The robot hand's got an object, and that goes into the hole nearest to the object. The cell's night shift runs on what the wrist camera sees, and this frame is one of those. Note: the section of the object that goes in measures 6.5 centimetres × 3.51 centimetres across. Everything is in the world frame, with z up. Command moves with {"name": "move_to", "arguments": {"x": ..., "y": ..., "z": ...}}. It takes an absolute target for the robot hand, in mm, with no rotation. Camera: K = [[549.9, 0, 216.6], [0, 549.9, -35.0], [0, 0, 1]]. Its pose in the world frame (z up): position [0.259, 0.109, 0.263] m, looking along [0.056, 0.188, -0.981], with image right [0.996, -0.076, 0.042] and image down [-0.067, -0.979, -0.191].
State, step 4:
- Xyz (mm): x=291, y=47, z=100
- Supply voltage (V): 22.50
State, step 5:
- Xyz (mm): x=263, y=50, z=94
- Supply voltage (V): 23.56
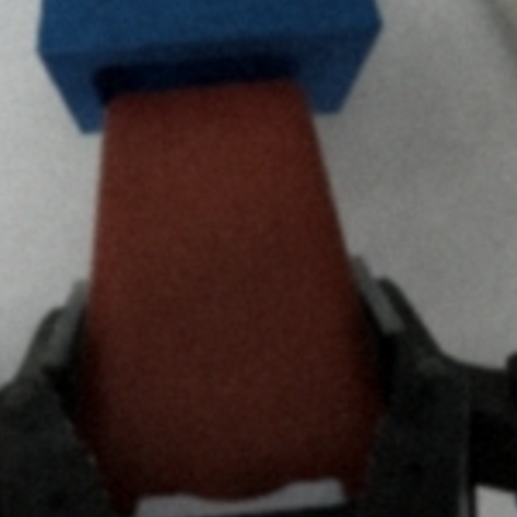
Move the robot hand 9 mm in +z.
{"name": "move_to", "arguments": {"x": 263, "y": 50, "z": 103}}

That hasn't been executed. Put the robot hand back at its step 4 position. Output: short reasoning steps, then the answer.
Now at x=263, y=50, z=94
Move by x=28, y=-3, z=6
x: 263 + 28 = 291
y: 50 - 3 = 47
z: 94 + 6 = 100
Answer: {"name": "move_to", "arguments": {"x": 291, "y": 47, "z": 100}}
